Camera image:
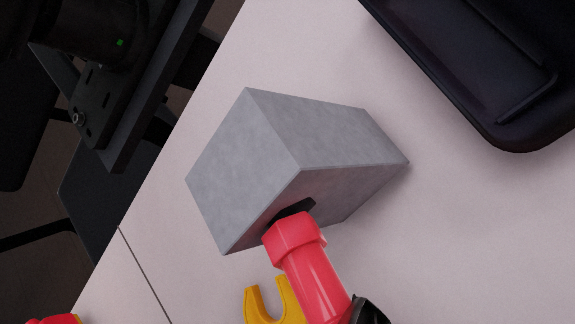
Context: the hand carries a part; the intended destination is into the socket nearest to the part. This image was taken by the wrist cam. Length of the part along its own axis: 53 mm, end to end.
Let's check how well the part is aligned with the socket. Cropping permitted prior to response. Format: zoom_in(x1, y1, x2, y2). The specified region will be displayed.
zoom_in(220, 154, 390, 324)
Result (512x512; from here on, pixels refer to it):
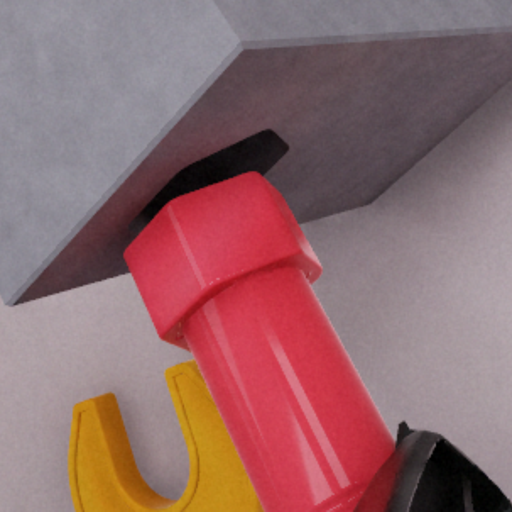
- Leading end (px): (203,223)
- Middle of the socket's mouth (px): (211,186)
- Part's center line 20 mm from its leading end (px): (281,378)
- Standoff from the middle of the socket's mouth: 3.4 mm
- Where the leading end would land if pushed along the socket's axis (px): (189,199)
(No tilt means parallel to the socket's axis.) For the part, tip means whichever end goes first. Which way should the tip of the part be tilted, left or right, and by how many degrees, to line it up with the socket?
Left, 4 degrees
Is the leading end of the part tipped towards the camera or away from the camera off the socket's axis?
Away
